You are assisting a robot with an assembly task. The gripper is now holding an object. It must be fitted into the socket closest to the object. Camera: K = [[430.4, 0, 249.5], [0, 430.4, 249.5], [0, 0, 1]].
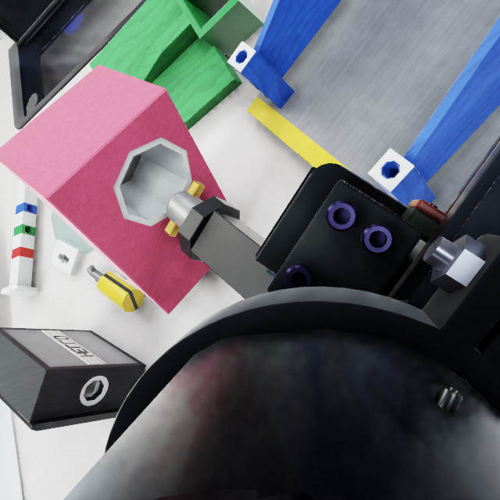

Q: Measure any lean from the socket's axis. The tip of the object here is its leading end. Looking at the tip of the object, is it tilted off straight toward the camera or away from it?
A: Toward
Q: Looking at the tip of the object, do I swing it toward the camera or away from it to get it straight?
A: Away
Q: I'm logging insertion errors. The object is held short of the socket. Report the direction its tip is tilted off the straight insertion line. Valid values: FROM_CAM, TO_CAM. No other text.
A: TO_CAM
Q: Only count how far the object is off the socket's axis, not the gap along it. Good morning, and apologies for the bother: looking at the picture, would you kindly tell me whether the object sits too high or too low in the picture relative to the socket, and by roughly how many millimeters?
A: Too low, by 2.7 mm
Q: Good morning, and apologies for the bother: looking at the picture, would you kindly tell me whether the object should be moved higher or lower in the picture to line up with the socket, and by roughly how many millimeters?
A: Higher, by 2.7 mm
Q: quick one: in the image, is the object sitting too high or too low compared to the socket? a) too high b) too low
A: b
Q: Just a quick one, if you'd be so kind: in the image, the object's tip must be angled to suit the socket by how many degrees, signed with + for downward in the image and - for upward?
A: +6.7°
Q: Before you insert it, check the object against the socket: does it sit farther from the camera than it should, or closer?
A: Farther
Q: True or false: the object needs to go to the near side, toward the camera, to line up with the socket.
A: True
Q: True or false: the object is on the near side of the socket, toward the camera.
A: False
